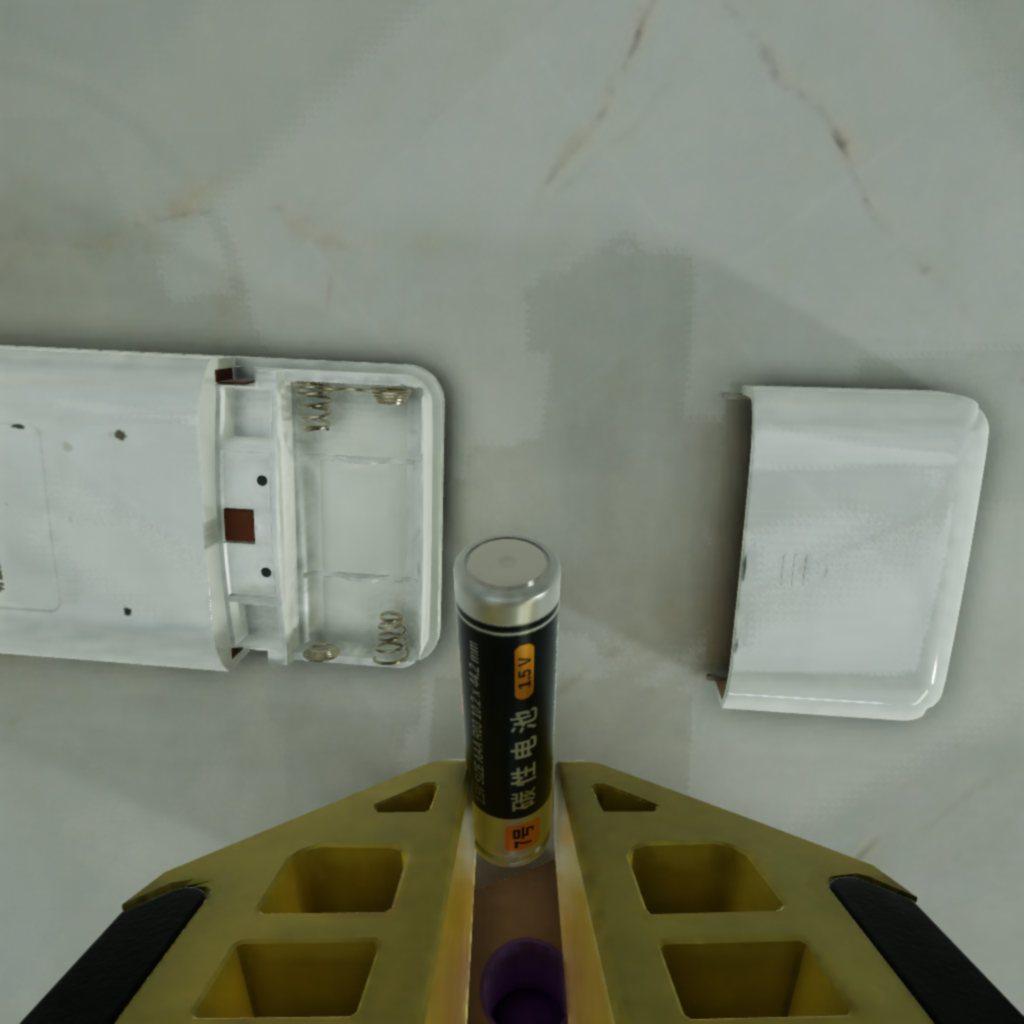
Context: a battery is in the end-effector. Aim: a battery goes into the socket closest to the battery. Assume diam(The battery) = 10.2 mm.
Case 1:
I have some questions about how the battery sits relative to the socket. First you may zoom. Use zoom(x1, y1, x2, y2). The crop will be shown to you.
zoom(310, 544, 790, 1024)
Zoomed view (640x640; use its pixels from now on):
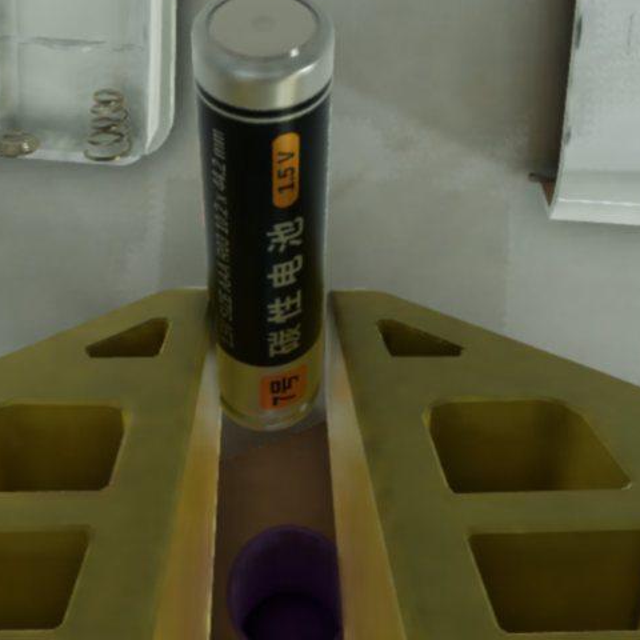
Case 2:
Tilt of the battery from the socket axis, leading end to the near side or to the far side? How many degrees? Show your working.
Leading end at (267, 390)
30 mm back along its center line: (264, 169)
If it were straight, that would be at (261, 174)
The difference has a component of 4.7 px to the far side
At about 9.52 px/mm, that's 4.7 / 9.52 = 0.5 mm
Its tail end leans asin(0.5 / 30) = 1° that way, so its leading end points to the near side
So: near side, 1°
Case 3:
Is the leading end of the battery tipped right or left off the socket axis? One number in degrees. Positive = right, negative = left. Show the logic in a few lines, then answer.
Leading end at (267, 390)
30 mm back along its center line: (264, 169)
If it were straight, that would be at (261, 174)
The difference has a component of 3.2 px right
At about 12.67 px/mm, that's 3.2 / 12.67 = 0.3 mm
Its tail end leans asin(0.3 / 30) = 1° that way, so its leading end points left
So: -1
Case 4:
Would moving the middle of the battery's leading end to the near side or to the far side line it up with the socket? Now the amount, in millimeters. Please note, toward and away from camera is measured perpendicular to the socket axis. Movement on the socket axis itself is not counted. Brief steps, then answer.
Leading end at (267, 390), socket at (290, 591)
Gap along the axis ≈ 24.6 mm
Pushed straight in, it lands at (270, 516)
Its miss has a component of 76.1 px to the far side
Scale that way ≈ 9.98 px/mm
Offset = 76.1 / 9.98 = 7.6 mm
So: near side, 7.6 mm
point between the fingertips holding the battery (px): (267, 322)
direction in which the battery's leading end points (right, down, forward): [0.01, 0.83, 0.56]
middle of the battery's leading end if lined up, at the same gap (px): (289, 469)
